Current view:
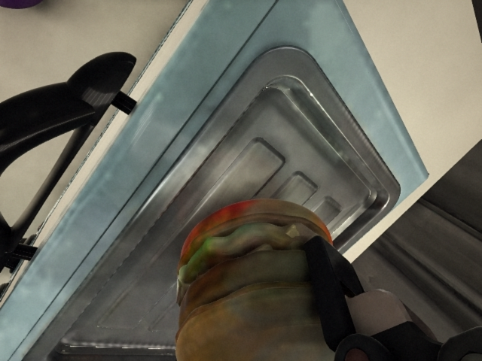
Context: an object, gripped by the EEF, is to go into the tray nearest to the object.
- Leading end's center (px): [255, 250]
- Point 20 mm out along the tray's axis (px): [242, 306]
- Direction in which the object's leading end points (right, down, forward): [-0.11, -0.57, 0.81]
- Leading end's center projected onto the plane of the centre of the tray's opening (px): [249, 237]
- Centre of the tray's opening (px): [232, 276]
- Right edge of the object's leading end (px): [323, 233]

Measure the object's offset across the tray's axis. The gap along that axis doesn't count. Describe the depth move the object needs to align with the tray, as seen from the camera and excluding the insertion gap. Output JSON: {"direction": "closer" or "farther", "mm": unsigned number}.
{"direction": "farther", "mm": 28.6}

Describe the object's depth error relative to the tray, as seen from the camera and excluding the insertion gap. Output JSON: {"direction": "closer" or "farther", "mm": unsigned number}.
{"direction": "closer", "mm": 28.6}

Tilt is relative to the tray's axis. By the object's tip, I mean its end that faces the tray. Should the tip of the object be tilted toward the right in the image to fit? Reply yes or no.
no

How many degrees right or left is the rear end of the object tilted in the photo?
13° left.
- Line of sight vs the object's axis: 54°
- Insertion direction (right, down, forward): [-0.32, -0.51, 0.80]
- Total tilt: 13°
